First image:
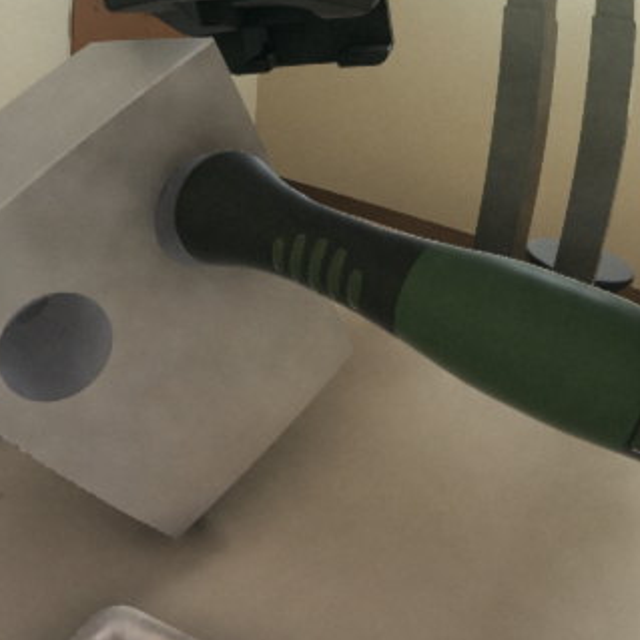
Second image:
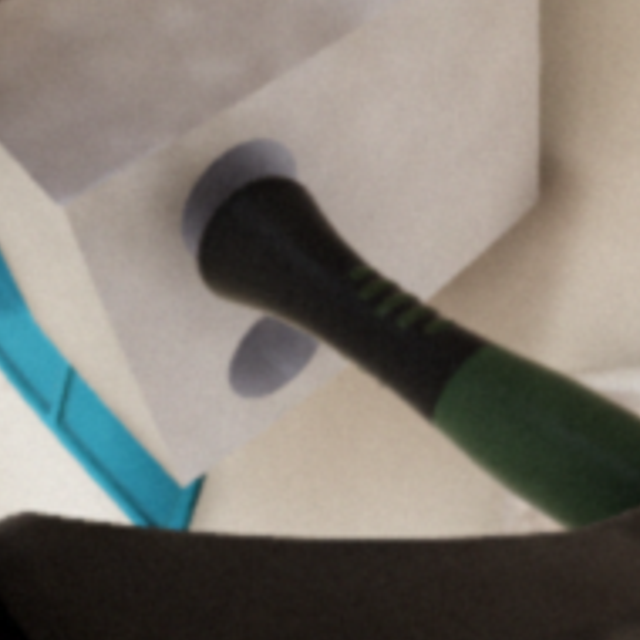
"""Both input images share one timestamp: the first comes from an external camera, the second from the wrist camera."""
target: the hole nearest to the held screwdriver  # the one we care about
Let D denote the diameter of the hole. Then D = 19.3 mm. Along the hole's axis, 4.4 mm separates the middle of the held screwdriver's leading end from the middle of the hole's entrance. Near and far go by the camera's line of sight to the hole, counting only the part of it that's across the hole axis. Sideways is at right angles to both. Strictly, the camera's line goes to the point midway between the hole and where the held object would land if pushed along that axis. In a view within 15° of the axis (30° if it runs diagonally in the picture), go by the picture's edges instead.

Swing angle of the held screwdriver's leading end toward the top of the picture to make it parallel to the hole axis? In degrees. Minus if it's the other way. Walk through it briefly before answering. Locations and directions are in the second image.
Leading end at (244, 229)
50 mm back along its center line: (567, 449)
If it were straight, that would be at (564, 454)
The difference has a component of 5.0 px toward the top of the picture
At about 10.07 px/mm, that's 5.0 / 10.07 = 0.5 mm
Its rear end leans asin(0.5 / 50) = 1° that way, so its leading end points toward the bottom of the picture
So: 1

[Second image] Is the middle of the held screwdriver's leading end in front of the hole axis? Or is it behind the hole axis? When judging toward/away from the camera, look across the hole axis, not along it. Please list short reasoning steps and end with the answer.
The second image: leading end at (244, 229), hole at (241, 203)
The first image: leading end at (215, 204), hole at (205, 212)
Let g be the gap along the axis, d the offset away from the second image's camera, and s the offset downward in the second image
s ≈ 2.4 mm
In the second image it looks 2.3 mm out along the axis: 0.77 g + 0.64 d - 0.01 s = 2.3
In the first image it looks -1.7 mm across the axis (down is positive): 1.0 d - 0.03 s = -1.7
Solving: g = 4.4 mm, d = -1.6 mm
So: In front

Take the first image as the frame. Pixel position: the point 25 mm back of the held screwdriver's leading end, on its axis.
(339, 257)

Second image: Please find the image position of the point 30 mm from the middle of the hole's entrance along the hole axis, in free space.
(407, 323)

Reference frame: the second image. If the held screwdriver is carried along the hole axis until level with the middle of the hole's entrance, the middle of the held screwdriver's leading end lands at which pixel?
(223, 213)

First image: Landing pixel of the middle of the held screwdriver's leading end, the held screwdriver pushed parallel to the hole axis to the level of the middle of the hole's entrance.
(199, 197)
